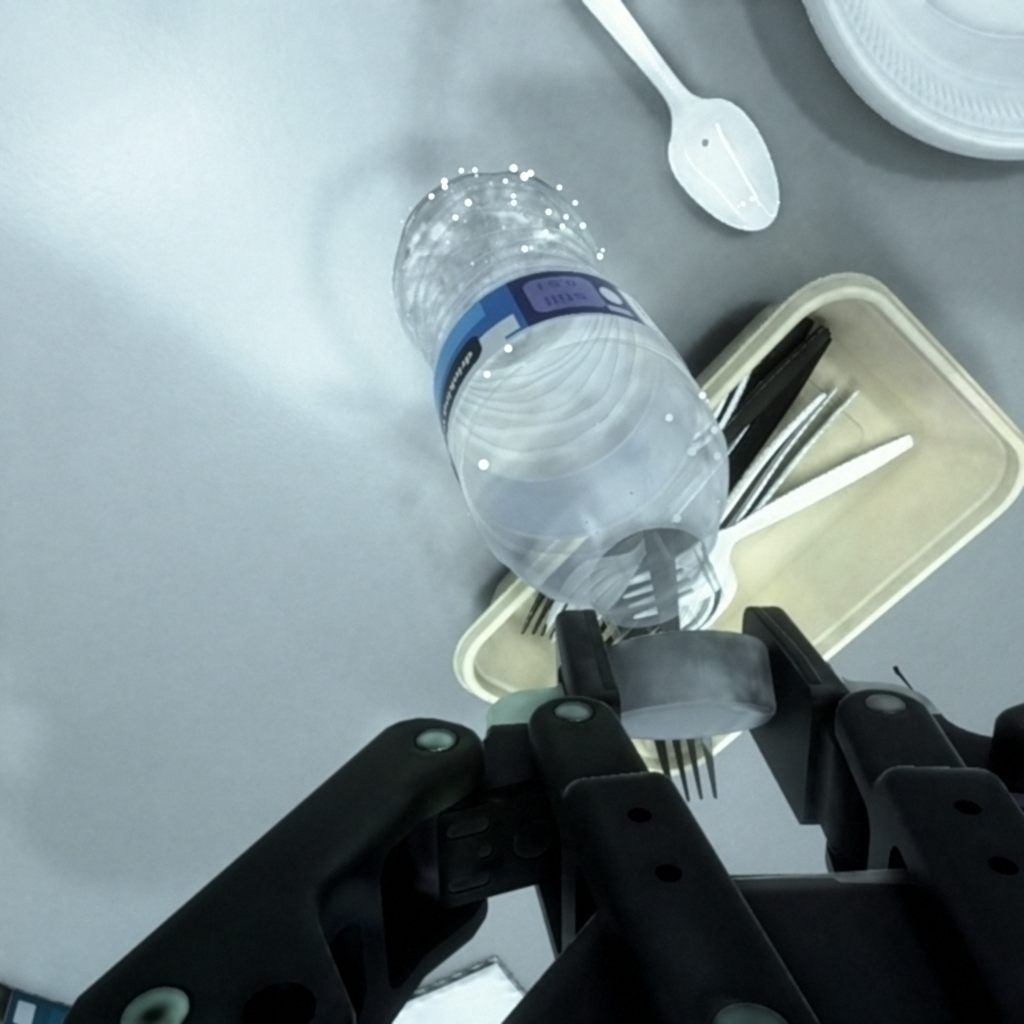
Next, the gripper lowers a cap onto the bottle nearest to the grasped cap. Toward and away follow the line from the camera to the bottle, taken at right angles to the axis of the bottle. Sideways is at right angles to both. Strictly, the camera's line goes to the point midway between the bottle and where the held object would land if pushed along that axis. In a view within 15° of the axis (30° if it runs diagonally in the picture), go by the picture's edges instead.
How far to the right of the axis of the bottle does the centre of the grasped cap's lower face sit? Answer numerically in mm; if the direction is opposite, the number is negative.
-1.5

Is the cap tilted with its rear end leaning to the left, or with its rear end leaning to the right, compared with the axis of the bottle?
left

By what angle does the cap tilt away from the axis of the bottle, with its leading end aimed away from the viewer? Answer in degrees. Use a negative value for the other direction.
-25

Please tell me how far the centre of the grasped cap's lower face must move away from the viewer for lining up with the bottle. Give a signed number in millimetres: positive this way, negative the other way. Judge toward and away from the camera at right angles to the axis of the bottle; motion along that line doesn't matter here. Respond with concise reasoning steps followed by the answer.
Leading end at (678, 653), bottle at (664, 608)
Gap along the axis ≈ 16.3 mm
Pushed straight on, it lands at (648, 593)
Its miss has a component of 20.5 px toward the viewer
Scale that way ≈ 3.83 px/mm
Offset = 20.5 / 3.83 = 5.4 mm
Answer: 5.4

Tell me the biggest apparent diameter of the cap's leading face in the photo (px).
176 px

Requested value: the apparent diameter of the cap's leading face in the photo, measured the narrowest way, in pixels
46 px

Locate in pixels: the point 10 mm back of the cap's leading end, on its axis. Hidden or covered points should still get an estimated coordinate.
(684, 711)

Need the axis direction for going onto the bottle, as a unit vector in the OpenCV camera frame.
[-0.20, -0.56, 0.80]

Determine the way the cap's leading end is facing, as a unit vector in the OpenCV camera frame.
[-0.03, -0.91, 0.42]
